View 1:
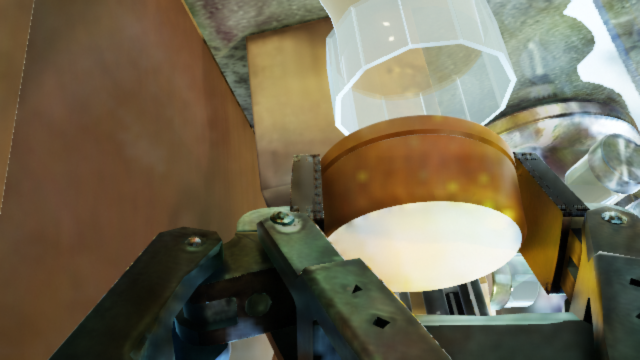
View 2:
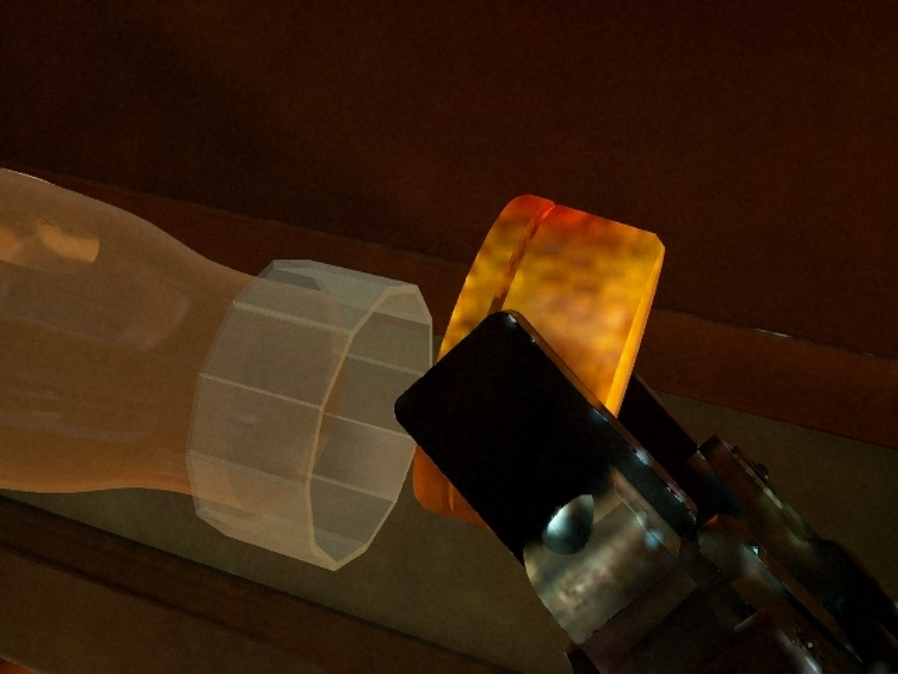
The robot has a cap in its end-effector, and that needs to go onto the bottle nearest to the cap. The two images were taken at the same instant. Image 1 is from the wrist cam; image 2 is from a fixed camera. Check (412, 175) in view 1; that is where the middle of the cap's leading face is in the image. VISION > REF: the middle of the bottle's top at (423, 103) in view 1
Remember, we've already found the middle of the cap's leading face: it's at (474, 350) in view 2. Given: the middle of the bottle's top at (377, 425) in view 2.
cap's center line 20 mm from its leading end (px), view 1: (419, 239)
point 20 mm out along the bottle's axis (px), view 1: (440, 168)
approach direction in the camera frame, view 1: [-0.12, -0.86, 0.49]
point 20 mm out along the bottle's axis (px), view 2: (492, 458)
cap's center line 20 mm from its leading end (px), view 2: (594, 389)
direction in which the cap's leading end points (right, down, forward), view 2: [-0.93, -0.31, 0.20]
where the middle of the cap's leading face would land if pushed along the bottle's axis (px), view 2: (404, 332)
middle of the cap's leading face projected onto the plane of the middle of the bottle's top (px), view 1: (403, 138)
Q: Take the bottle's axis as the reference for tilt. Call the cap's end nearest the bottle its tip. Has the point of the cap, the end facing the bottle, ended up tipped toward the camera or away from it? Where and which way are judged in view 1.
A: Away from it
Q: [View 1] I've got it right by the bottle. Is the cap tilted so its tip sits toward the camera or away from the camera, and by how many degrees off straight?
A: Tip away from the camera, 6°
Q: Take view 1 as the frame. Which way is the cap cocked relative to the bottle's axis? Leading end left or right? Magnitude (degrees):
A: right, 5 degrees
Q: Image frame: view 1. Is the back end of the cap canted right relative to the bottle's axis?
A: no
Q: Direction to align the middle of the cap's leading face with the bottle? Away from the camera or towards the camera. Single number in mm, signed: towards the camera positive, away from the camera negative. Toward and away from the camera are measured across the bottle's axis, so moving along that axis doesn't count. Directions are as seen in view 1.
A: 14.0
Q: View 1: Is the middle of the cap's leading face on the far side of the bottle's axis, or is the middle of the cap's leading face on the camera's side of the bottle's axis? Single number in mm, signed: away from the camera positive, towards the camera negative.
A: 14.0
